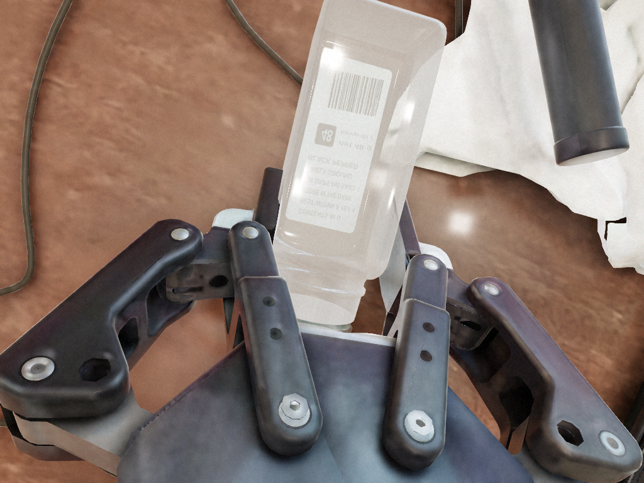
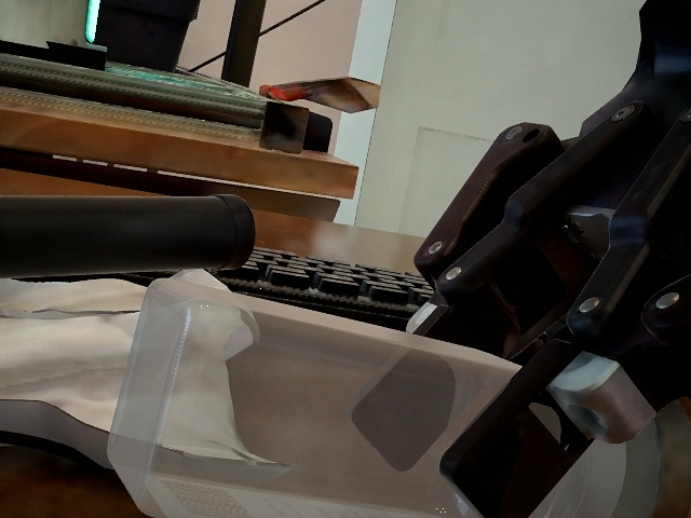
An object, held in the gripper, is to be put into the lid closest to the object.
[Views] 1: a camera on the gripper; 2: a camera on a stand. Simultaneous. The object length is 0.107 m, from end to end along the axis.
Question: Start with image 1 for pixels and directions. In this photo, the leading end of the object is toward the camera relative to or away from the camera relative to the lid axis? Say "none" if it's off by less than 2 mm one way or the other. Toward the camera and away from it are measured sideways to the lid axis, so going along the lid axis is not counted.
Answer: Away
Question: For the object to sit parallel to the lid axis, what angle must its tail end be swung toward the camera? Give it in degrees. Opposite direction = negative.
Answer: -6
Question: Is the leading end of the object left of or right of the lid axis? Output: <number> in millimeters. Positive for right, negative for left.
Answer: 4.8
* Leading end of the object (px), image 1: [308, 308]
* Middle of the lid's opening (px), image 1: [294, 312]
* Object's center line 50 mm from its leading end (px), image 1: [339, 179]
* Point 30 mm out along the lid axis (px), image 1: [313, 235]
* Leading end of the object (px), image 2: [576, 467]
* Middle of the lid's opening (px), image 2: [599, 463]
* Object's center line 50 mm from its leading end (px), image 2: [392, 432]
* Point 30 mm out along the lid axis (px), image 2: [487, 456]
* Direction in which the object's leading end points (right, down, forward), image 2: [0.89, 0.23, 0.39]
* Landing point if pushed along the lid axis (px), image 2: [585, 467]
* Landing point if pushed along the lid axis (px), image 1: [306, 314]
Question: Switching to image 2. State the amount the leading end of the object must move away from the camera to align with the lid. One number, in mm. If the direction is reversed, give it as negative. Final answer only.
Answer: -5.7
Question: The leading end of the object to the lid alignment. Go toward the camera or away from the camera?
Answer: Toward
